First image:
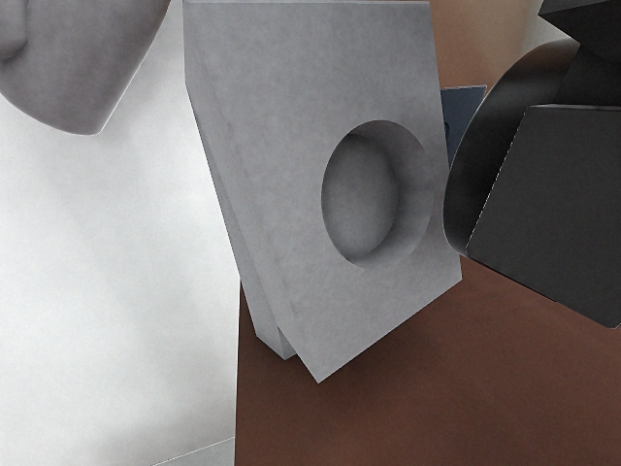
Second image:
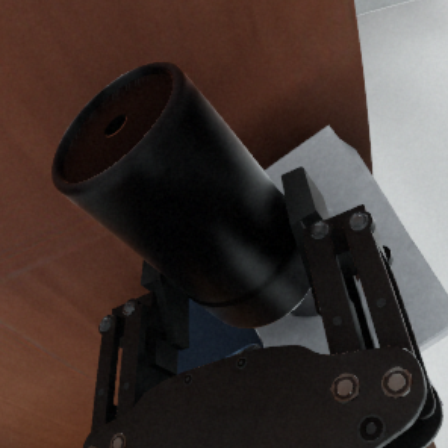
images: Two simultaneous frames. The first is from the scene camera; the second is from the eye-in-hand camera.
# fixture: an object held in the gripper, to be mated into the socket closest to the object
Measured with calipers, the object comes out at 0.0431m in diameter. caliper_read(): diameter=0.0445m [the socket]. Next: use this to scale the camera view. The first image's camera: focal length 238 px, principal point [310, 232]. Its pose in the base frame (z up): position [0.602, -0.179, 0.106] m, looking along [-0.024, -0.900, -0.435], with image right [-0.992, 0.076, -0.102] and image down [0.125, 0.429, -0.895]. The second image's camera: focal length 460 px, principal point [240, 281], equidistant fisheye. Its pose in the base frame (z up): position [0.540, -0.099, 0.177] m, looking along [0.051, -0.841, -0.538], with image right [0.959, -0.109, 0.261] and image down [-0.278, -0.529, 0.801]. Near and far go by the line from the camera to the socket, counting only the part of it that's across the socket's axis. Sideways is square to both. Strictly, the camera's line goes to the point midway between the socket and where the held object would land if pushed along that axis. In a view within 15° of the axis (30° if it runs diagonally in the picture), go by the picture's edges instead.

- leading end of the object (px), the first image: [511, 166]
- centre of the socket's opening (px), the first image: [385, 198]
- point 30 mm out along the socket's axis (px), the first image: [498, 197]
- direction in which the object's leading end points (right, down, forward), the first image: [-0.45, -0.41, 0.79]
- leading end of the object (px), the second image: [259, 269]
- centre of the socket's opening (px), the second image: [306, 259]
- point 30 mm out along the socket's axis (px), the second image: [279, 240]
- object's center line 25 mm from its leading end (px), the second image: [221, 230]
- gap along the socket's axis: 27 mm
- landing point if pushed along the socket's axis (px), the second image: [286, 282]
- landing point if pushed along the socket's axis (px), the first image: [409, 176]

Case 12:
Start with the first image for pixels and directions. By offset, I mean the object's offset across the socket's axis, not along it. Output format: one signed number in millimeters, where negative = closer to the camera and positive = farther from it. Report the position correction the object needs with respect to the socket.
-10

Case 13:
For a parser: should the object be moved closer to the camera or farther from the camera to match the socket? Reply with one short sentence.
It should be moved closer to the camera.

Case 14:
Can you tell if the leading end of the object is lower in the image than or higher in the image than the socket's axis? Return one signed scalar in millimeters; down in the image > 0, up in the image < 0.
-6

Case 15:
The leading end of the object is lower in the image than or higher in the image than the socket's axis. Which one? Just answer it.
higher

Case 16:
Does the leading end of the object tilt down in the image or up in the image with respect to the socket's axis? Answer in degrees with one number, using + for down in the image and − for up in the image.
-17

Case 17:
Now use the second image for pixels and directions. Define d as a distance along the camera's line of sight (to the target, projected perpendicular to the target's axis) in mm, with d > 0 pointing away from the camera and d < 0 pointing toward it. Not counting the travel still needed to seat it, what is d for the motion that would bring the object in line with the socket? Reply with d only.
-2

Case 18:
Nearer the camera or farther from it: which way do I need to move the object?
Nearer the camera.
